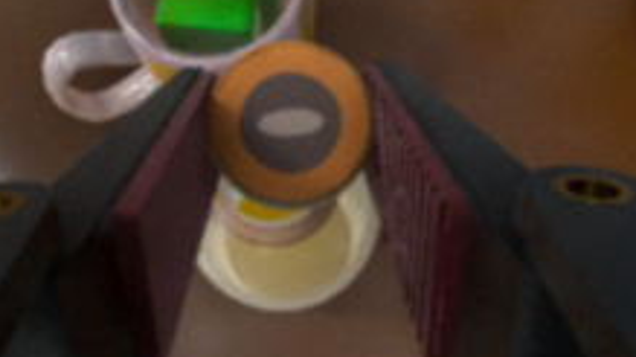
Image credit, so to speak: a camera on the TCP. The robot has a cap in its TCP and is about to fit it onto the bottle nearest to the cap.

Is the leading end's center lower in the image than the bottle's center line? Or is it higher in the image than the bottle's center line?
Higher
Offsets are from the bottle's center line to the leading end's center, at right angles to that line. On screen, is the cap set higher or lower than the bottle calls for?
higher
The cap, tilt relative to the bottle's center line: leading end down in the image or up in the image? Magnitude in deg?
Up, 7°
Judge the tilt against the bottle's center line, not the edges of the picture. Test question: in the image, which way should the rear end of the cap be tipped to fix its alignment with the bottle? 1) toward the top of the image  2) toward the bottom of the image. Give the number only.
1
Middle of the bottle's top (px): (272, 176)
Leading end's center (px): (291, 134)
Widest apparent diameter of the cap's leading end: 155 px
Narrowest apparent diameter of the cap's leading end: 152 px
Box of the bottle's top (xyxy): [207, 113, 338, 241]
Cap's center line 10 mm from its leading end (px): (290, 126)
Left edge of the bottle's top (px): (206, 176)
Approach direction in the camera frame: [0.02, 0.19, 0.98]
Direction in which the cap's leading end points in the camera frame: [0.01, 0.06, 1.00]
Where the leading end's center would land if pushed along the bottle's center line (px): (293, 163)
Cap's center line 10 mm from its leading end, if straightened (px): (290, 119)
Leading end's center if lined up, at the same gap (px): (266, 149)
